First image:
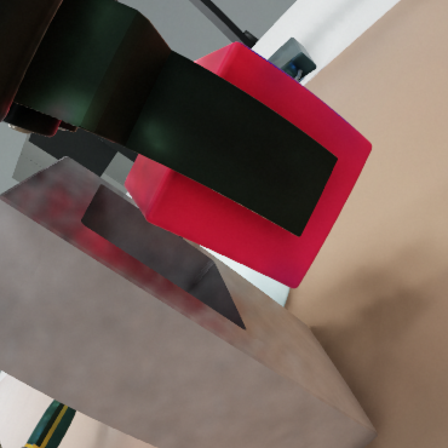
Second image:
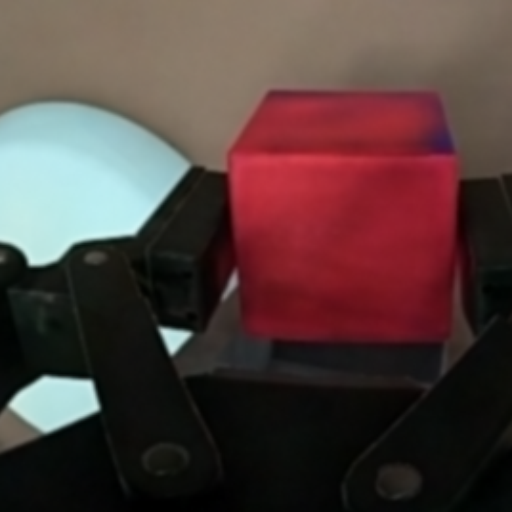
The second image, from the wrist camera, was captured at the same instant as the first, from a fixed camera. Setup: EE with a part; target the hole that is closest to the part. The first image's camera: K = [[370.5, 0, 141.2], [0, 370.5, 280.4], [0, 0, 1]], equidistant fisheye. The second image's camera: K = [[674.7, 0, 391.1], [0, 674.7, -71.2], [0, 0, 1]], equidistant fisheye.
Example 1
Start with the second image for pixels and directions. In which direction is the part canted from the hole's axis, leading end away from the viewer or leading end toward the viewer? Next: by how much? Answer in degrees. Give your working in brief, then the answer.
Leading end at (351, 289)
30 mm back along its center line: (349, 190)
If it were straight, that would be at (361, 184)
The difference has a component of 4.6 px toward the viewer
At about 1.02 px/mm, that's 4.6 / 1.02 = 4.5 mm
Its back end leans asin(4.5 / 30) = 9° that way, so its leading end points away from the viewer
=> Away, 9 deg
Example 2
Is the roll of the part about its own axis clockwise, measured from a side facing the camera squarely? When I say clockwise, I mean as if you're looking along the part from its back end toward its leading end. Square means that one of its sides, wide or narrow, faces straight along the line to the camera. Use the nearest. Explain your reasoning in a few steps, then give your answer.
Across its leading end, its midline runs from (260, 285) to (444, 288)
Square to the camera, that would run from (259, 288) to (443, 285)
So it's rolled about 4° clockwise
=> Yes
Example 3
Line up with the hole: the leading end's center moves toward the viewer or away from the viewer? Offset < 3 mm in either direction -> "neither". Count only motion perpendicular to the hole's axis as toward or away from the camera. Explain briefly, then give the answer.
The second image: leading end at (351, 289), hole at (345, 334)
The first image: leading end at (202, 232), hole at (164, 246)
Let g be the gap along the axis, d the offset away from the second image's camera, and s the offset to the right in the second image
s ≈ 0.5 mm
In the second image it looks 12.6 mm out along the axis: 0.88 g + 0.47 d = 12.6
In the first image it looks 6.8 mm across the axis (right is positive): 0.92 d + 0.38 s = 6.8
Solving: g = 10.5 mm, d = 7.2 mm
=> Toward
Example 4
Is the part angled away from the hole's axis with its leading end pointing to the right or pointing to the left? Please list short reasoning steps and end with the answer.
Leading end at (351, 289)
30 mm back along its center line: (349, 190)
If it were straight, that would be at (361, 184)
The difference has a component of 11.6 px to the left
At about 3.96 px/mm, that's 11.6 / 3.96 = 2.9 mm
Its back end leans asin(2.9 / 30) = 6° that way, so its leading end points to the right
=> Right
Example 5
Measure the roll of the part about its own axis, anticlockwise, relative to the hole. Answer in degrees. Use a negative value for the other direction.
+7
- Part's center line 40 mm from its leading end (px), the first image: (259, 121)
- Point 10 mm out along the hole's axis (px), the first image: (183, 221)
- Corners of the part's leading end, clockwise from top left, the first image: (121, 186), (235, 239), (297, 292), (143, 221)
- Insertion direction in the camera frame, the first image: [-0.58, 0.74, 0.34]
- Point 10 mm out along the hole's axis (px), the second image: (348, 301)
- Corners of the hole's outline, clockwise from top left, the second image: (275, 281), (450, 306), (442, 401), (212, 361)
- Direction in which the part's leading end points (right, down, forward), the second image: [0.00, 1.00, 0.03]
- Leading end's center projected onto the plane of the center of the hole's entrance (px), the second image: (348, 323)
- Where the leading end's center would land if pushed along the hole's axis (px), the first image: (182, 257)
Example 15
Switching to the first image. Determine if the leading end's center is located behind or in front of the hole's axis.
Behind
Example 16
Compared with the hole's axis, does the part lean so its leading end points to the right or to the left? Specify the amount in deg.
Right, 10 deg
